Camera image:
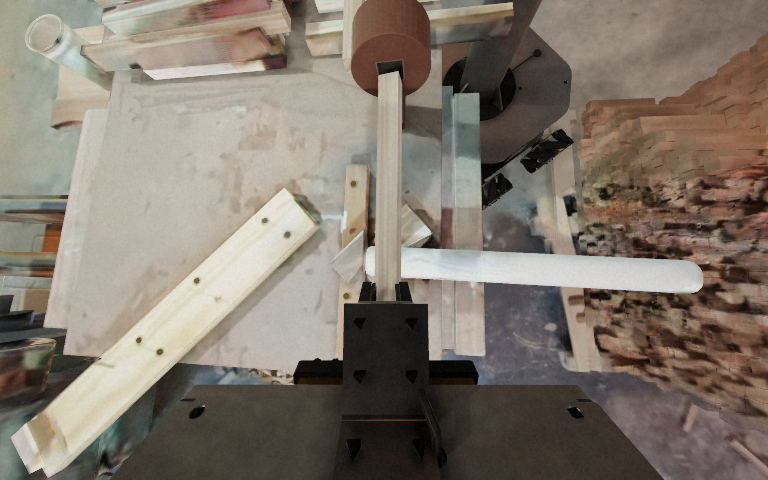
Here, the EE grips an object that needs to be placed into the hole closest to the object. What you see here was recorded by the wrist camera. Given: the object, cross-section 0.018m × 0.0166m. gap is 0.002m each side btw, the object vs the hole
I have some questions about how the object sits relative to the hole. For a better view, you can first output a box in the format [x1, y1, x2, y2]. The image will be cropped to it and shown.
[320, 40, 440, 160]
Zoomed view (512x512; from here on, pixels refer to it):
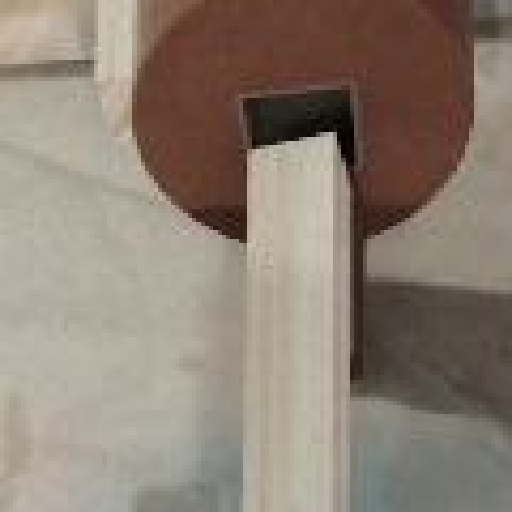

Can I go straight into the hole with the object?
Not yet. Turn the object 7° clockwise, as seen from its rear end. Then guide it straight in.
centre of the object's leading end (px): (301, 171)
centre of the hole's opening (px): (301, 134)
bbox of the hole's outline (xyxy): [241, 86, 357, 176]
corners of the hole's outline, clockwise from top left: (241, 99), (350, 86), (357, 166), (257, 176)
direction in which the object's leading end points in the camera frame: [0.02, -0.99, 0.12]
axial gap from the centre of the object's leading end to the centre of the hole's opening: 8.3 mm
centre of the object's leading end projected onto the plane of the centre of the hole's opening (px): (301, 135)
